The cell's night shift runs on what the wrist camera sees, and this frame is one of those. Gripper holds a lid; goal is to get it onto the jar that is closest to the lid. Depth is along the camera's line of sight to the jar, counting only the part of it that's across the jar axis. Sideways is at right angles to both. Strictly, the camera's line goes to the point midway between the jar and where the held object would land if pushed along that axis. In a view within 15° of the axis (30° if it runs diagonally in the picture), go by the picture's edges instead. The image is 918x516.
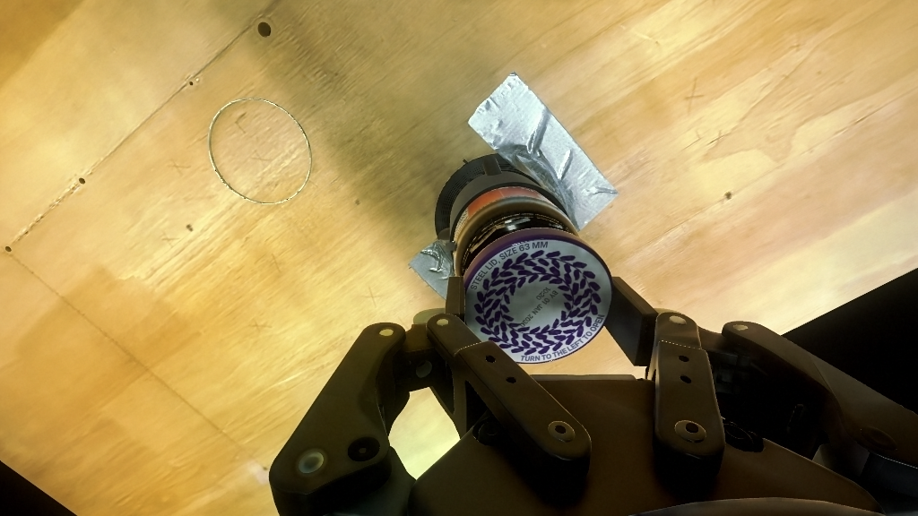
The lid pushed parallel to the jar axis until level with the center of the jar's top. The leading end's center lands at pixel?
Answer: x=530, y=289

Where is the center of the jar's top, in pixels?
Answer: x=527, y=283

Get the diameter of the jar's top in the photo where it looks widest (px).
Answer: 129

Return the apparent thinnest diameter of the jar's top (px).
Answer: 115

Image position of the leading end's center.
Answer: x=532, y=294

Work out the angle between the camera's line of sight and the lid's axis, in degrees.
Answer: 35

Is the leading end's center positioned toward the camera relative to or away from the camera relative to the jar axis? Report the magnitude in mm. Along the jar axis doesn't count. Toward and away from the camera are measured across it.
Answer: 3.5 mm away

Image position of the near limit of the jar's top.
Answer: x=502, y=227

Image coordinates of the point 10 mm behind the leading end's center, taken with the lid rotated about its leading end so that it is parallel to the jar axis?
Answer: x=537, y=304

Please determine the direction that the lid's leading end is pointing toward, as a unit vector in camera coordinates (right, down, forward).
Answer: [-0.01, -0.45, 0.89]

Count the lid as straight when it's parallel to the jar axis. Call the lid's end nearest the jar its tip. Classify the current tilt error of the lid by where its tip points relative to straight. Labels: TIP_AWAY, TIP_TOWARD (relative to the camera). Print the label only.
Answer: TIP_TOWARD

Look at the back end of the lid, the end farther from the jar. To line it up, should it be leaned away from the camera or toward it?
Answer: Toward it

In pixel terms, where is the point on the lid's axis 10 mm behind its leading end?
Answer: x=537, y=306
